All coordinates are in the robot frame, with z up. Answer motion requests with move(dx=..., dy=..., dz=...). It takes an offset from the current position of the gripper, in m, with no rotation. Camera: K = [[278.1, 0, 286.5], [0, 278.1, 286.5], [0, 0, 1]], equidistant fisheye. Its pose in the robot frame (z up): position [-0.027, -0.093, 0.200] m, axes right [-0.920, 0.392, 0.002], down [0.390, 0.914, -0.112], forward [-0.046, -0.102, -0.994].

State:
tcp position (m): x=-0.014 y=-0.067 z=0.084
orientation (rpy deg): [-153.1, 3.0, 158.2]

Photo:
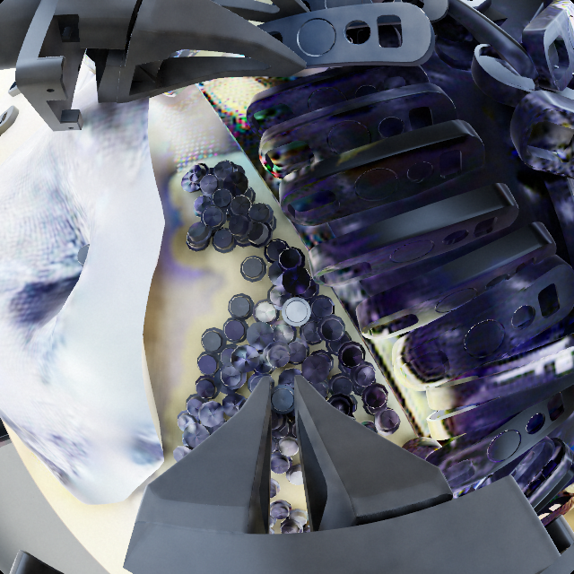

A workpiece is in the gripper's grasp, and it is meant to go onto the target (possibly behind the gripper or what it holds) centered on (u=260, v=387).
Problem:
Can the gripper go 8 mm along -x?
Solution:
move(dx=-0.008, dy=0.000, dz=0.000)
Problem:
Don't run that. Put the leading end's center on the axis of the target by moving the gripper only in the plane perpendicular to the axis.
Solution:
move(dx=0.008, dy=-0.008, dz=0.000)
